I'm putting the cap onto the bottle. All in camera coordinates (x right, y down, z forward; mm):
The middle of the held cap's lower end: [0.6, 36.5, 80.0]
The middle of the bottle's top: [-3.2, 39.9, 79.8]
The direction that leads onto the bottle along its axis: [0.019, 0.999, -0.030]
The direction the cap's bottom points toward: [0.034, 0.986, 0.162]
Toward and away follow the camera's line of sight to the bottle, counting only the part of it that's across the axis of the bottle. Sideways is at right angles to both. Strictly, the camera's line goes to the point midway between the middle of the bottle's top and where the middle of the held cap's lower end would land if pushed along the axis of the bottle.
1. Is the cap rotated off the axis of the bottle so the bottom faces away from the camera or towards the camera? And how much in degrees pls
Away, 11°
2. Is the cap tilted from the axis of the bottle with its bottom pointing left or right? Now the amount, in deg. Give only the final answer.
Right, 1°
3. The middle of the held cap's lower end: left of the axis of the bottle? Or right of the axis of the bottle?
Right
